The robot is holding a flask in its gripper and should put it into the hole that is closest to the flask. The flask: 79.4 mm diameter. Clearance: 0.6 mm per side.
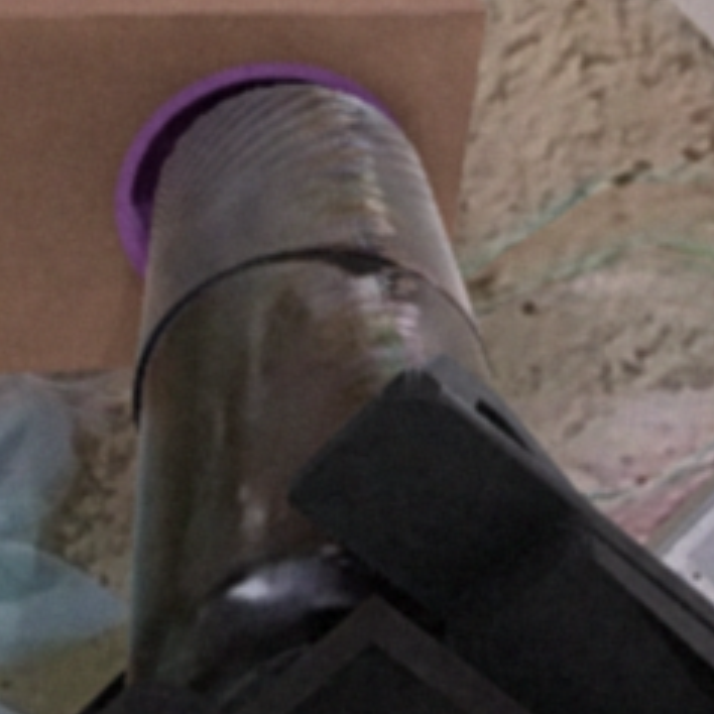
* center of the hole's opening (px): (267, 204)
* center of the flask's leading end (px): (291, 214)
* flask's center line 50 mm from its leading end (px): (301, 302)
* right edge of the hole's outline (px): (399, 166)
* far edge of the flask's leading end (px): (322, 327)
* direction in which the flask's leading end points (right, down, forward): [-0.02, -0.46, 0.89]
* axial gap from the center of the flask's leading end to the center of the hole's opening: 7.9 mm
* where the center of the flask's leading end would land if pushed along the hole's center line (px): (287, 200)
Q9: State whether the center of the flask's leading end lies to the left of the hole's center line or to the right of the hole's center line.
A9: right
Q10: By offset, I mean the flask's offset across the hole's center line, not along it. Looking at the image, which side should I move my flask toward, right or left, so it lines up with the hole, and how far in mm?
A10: Left, 6.0 mm
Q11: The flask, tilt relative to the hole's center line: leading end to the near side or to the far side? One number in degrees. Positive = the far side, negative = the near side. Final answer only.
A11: 6
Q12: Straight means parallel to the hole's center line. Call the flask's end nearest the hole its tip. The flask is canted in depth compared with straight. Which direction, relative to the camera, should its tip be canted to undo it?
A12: Toward the camera
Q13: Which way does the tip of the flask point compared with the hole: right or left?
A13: Right
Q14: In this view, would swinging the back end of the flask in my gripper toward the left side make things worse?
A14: Yes
